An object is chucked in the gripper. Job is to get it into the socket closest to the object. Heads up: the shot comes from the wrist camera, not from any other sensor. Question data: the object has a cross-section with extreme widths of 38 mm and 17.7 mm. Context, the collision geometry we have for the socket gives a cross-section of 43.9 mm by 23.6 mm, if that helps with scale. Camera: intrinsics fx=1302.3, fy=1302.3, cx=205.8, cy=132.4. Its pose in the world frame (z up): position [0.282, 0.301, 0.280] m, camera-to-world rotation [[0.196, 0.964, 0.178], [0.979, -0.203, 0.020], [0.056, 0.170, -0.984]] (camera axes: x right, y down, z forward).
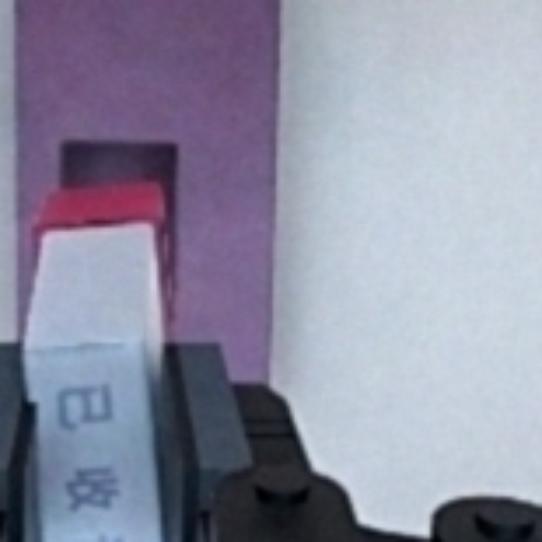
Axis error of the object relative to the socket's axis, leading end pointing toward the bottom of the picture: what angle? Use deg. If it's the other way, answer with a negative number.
0
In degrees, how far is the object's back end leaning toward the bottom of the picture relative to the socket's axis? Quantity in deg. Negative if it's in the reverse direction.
0
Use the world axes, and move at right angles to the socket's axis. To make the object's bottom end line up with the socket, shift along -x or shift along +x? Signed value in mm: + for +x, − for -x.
7
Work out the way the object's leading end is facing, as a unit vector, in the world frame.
[0.01, 0.01, -1.00]
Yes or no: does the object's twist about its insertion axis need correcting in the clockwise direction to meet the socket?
Yes
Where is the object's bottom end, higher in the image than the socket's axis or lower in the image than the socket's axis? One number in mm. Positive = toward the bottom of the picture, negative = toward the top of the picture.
-7
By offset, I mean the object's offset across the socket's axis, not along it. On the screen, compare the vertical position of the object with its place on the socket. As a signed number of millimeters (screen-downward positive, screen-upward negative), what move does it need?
+7 mm
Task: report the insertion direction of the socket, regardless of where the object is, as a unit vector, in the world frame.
[0.00, 0.00, -1.00]
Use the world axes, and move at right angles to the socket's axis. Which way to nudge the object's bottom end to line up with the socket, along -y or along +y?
-y
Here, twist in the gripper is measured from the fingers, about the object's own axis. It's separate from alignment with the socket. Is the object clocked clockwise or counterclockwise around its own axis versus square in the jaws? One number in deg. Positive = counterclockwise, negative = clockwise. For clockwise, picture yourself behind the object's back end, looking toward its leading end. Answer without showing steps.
6
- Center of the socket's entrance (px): [117, 249]
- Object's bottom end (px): [113, 307]
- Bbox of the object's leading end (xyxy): [43, 181, 181, 429]
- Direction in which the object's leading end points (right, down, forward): [-0.04, -0.17, 0.99]
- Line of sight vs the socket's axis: 15 deg
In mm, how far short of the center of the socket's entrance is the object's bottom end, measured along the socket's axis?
Can't tell exactly when looking along the axis: about 53 to 80 mm. A look from the side would settle it.
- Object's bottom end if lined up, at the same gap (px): [113, 352]
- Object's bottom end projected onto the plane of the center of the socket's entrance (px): [118, 214]
